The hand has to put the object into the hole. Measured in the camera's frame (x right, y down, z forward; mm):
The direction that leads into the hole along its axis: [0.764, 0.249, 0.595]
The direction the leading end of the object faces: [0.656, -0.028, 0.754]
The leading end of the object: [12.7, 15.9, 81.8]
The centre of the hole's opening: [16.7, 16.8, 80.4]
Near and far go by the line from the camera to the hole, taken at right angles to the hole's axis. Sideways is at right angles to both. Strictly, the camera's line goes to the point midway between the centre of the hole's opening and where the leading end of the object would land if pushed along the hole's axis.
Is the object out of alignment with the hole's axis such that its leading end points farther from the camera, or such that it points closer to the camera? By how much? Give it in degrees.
farther, 11 degrees
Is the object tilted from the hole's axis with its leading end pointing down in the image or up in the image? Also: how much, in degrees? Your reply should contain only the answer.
up, 16 degrees
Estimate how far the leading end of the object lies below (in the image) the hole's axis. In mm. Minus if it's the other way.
-0.4
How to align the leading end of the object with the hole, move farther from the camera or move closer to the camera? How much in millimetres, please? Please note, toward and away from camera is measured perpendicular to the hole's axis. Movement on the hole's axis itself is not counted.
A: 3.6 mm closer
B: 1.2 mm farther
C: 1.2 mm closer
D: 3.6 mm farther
A
